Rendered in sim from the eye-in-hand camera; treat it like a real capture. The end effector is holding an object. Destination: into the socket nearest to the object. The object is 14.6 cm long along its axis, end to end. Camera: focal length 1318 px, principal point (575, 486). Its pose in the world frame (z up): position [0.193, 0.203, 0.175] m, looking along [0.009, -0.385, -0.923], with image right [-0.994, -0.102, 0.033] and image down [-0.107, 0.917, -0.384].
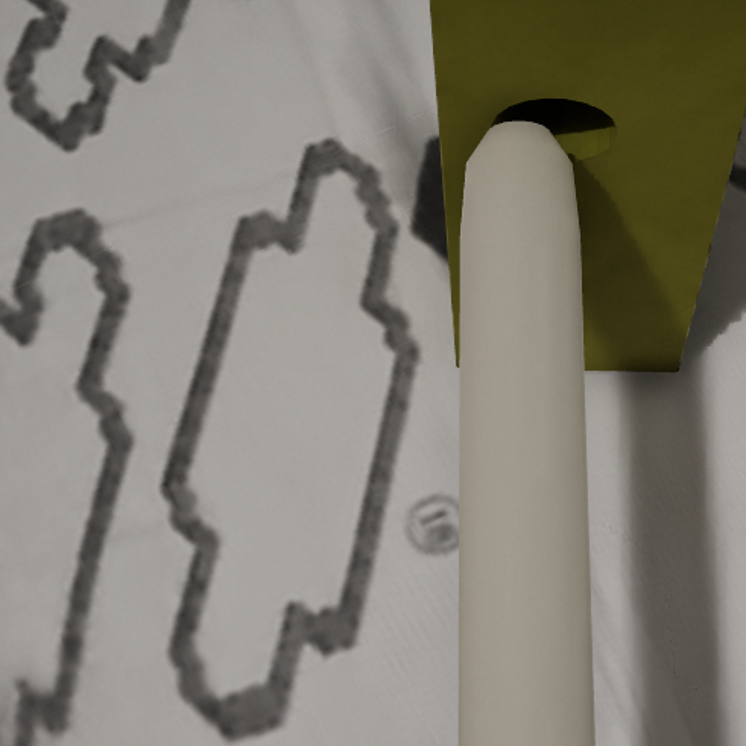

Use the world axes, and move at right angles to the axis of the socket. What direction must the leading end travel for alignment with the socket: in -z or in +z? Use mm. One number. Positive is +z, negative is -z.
-1.7
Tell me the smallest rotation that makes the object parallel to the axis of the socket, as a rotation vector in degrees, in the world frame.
[0, 0, -2]
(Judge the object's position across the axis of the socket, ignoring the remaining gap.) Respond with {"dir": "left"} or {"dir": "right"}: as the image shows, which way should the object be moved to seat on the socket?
{"dir": "right"}
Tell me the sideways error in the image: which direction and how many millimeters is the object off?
Left, 3.8 mm
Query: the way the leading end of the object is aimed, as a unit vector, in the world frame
[0.13, -0.99, 0.00]
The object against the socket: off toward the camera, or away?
toward the camera
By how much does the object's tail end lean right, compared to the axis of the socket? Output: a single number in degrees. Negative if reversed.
2
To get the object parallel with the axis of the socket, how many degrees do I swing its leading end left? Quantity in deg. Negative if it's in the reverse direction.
-2
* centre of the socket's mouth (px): (554, 131)
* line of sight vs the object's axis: 53°
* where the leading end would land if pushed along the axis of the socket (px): (519, 120)
